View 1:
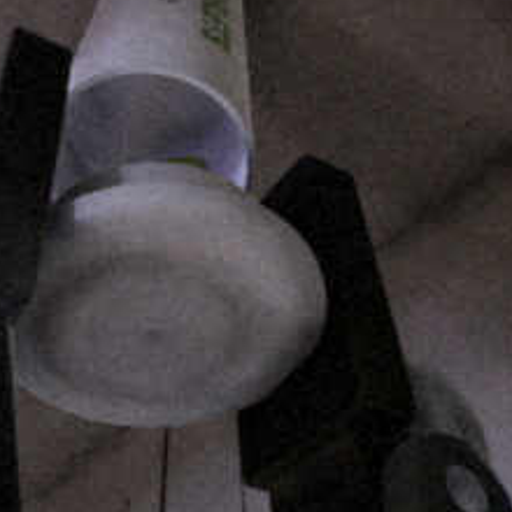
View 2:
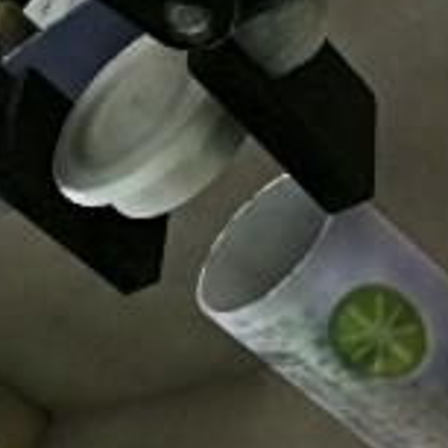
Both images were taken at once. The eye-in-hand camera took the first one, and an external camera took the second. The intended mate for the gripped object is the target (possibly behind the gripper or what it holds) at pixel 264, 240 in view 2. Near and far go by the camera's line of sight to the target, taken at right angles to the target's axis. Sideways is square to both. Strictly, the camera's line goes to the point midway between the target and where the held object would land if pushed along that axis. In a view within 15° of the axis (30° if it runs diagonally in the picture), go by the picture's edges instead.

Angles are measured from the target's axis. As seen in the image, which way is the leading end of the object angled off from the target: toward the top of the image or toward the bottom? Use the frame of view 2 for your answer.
bottom
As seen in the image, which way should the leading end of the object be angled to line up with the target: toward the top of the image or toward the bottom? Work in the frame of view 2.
top
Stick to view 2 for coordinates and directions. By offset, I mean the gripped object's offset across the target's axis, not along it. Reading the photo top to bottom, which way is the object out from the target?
Toward the top
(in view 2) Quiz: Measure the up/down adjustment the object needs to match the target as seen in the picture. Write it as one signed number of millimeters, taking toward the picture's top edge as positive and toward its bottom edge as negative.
-2.8 mm
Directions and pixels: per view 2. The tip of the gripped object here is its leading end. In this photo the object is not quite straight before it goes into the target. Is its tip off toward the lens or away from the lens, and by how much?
Away from the lens, 8°
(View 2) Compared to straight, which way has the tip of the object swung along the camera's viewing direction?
Away from the camera
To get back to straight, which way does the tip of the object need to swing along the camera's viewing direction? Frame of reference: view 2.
Toward the camera
